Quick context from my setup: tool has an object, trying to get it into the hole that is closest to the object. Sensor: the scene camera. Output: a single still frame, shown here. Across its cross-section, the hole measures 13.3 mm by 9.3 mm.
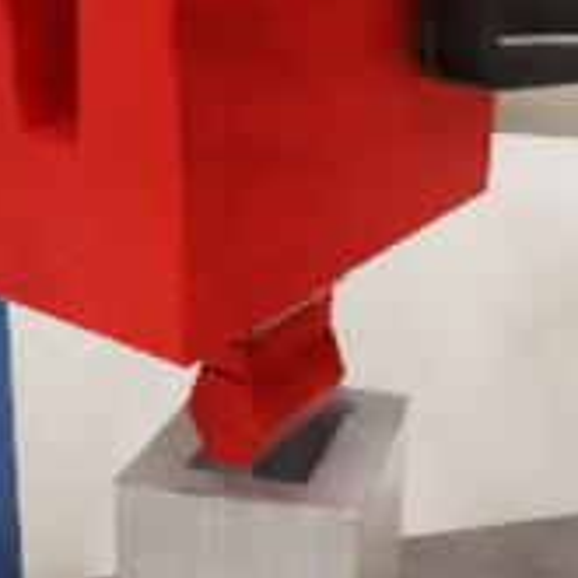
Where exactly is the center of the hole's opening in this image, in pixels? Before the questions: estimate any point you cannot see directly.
[278, 432]
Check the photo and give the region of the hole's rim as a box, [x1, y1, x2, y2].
[191, 390, 353, 482]
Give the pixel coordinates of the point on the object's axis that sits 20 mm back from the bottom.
[268, 225]
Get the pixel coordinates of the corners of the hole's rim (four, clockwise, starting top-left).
[251, 390], [353, 404], [310, 482], [191, 464]
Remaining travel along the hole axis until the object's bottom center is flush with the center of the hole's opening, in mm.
1.9 mm
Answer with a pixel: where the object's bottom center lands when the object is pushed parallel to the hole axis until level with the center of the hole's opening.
[269, 449]
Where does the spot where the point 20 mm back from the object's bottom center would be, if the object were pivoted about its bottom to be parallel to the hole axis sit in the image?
[277, 219]
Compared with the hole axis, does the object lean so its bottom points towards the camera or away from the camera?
Away
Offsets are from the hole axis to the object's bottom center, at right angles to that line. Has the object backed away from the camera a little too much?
No
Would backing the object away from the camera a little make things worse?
No
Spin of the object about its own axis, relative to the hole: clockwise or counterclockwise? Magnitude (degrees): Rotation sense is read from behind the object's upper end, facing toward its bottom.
20 degrees clockwise
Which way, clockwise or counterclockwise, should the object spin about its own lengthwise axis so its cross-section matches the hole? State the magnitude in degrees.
20 degrees counterclockwise
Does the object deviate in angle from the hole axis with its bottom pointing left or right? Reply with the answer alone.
Right
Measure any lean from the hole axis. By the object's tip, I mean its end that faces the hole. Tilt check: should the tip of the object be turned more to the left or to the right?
left
